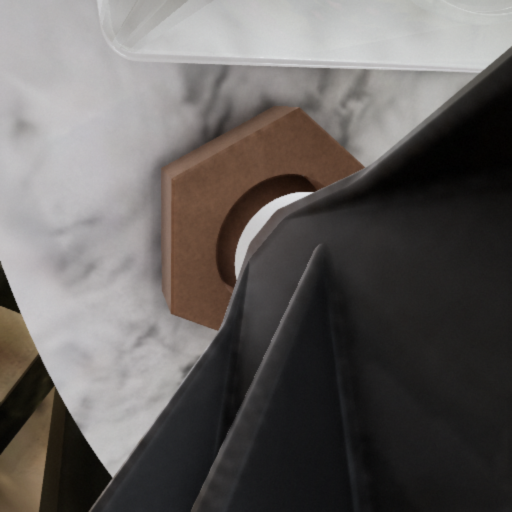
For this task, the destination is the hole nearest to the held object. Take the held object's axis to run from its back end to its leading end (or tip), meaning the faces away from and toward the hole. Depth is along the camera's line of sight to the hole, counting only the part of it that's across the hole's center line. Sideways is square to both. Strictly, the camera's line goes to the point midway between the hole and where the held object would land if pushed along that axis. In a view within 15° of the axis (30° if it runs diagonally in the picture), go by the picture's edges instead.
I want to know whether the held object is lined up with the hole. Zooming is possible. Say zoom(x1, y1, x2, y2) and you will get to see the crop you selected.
zoom(150, 100, 420, 370)
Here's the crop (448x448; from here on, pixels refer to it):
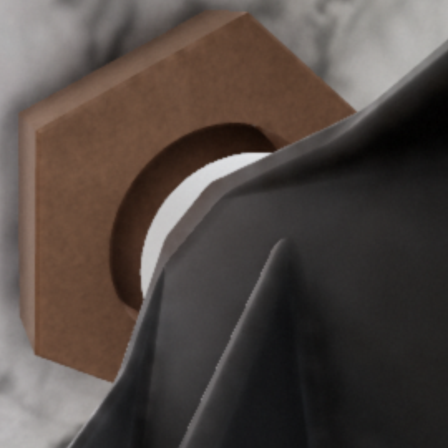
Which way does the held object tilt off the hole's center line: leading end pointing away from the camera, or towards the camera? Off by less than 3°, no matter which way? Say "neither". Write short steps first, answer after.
If it were straight, the held object would be seen about 39° from end-on
It's seen about 25° from end-on
Its back end leans 39 - 25 = 14° towards the camera, so its leading end points away from the camera
Answer: Away
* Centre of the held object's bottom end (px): [248, 264]
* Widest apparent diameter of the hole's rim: 235 px
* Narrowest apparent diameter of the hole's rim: 190 px
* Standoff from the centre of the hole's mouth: 11.5 mm
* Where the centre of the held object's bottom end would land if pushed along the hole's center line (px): [221, 243]
